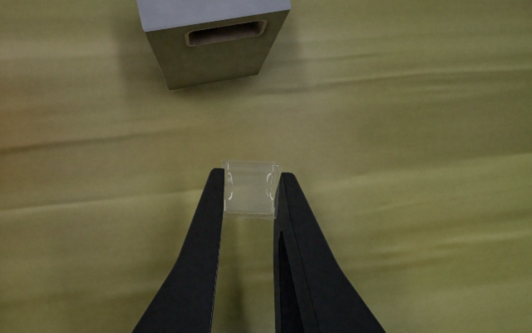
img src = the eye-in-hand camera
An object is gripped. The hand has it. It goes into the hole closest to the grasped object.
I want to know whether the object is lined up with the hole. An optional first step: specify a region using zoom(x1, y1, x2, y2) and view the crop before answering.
zoom(60, 0, 380, 320)
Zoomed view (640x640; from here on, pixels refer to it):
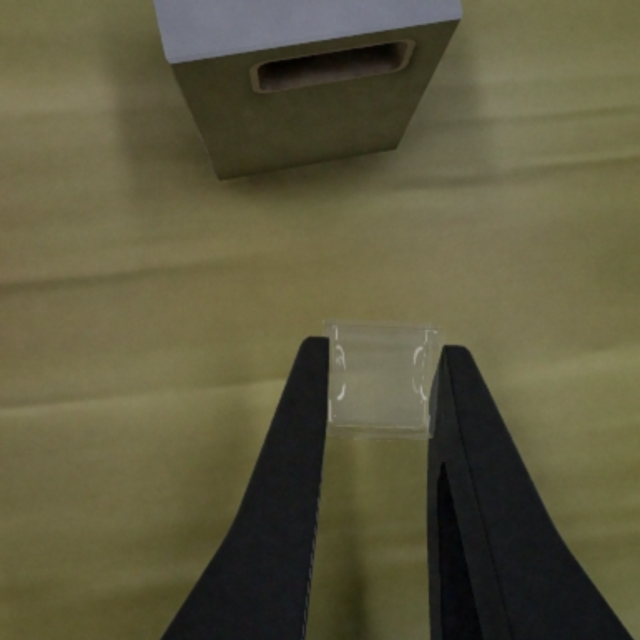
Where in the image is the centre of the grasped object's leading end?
(383, 323)
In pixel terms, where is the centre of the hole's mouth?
(332, 67)
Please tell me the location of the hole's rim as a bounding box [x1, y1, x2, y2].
[256, 39, 410, 92]
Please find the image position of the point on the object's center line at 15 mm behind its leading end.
(378, 428)
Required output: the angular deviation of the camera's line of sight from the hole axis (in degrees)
71 degrees
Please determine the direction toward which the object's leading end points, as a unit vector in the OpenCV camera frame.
[0.06, -0.99, -0.14]
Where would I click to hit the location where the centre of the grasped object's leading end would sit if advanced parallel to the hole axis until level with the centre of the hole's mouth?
(329, 69)
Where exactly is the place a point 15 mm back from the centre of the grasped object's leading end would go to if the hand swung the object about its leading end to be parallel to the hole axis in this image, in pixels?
(406, 429)
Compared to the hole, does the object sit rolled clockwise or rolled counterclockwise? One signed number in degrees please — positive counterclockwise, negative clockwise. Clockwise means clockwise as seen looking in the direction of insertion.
+3
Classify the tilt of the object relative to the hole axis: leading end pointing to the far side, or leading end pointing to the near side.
Near side
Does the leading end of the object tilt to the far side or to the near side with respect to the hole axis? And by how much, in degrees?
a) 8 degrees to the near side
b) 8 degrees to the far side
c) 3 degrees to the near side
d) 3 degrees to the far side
a
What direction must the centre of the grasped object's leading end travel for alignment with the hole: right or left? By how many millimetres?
Right, 0.4 mm
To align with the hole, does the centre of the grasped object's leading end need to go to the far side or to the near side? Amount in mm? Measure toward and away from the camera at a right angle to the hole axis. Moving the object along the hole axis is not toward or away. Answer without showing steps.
Near side, 0.8 mm
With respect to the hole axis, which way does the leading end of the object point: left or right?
Right
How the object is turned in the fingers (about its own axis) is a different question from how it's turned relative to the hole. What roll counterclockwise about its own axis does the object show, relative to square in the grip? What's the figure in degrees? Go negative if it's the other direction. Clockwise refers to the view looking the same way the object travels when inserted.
0
